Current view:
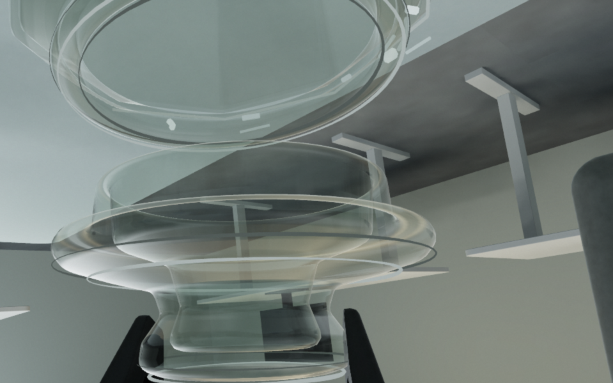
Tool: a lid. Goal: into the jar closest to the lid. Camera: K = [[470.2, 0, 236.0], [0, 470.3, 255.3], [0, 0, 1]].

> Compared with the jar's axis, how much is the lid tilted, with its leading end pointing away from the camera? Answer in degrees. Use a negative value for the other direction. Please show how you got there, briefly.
If it were straight, the lid would be seen about 74° from end-on
It's seen about 74° from end-on
Its back end leans 74 - 74 = 0°
=> 0
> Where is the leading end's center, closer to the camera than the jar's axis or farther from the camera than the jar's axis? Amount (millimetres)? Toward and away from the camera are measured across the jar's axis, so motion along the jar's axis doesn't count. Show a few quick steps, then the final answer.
Leading end at (240, 191), jar at (230, 86)
Gap along the axis ≈ 30.1 mm
Pushed straight in, it lands at (230, 89)
Its miss has a component of 3.3 px farther from the camera
Scale that way ≈ 1.78 px/mm
Offset = 3.3 / 1.78 = 1.9 mm
=> 1.9 mm farther
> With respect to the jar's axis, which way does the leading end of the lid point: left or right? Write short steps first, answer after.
Leading end at (240, 191)
30 mm back along its center line: (244, 300)
If it were straight, that would be at (252, 300)
The difference has a component of 7.7 px left
At about 3.76 px/mm, that's 7.7 / 3.76 = 2.0 mm
Its back end leans asin(2.0 / 30) = 4° that way, so its leading end points right
=> Right
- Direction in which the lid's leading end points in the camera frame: [-0.03, -0.99, 0.14]
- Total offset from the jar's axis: 1.9 mm
